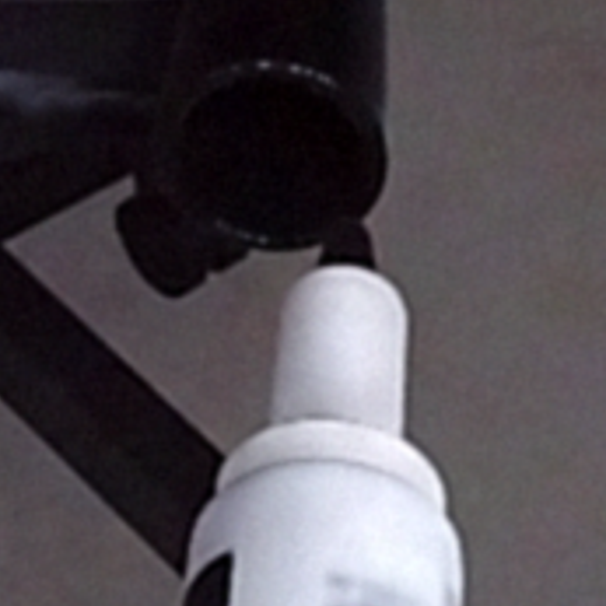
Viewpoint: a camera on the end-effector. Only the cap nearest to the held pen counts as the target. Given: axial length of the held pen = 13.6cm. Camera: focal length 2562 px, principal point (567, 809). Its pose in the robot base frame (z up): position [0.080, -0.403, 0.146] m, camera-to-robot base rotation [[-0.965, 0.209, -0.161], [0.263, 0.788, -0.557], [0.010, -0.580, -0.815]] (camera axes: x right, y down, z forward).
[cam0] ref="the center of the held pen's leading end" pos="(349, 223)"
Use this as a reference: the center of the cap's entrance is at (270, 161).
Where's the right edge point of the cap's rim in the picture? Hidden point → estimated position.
(366, 171)
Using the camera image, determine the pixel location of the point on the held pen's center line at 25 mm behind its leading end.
(328, 528)
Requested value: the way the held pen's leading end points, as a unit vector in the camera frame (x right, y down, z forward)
[0.00, -0.81, 0.58]
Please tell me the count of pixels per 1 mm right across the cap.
16.5
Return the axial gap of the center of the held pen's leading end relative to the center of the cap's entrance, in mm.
3 mm
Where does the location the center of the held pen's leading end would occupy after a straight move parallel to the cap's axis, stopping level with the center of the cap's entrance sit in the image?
(351, 192)
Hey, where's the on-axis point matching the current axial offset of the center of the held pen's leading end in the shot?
(267, 192)
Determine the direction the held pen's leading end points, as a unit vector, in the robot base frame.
[-0.26, -0.97, -0.01]
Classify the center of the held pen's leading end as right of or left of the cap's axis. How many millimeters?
right, 5 mm
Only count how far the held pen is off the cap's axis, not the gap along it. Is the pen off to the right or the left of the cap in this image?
The right
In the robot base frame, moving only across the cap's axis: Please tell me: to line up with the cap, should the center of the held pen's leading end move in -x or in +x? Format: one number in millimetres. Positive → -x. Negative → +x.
-5
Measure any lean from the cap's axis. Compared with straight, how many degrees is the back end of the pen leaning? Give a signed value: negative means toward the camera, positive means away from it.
+3°
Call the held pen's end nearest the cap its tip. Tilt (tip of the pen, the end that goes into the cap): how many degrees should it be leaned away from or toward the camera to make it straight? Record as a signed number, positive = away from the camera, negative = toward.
3°
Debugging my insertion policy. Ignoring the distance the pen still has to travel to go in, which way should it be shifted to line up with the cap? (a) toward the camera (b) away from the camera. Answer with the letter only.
a
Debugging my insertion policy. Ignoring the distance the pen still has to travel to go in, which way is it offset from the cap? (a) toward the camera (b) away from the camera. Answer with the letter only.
b
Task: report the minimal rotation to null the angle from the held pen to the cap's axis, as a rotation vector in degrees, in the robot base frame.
[3, -1, 1]
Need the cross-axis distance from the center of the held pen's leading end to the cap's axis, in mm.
5 mm
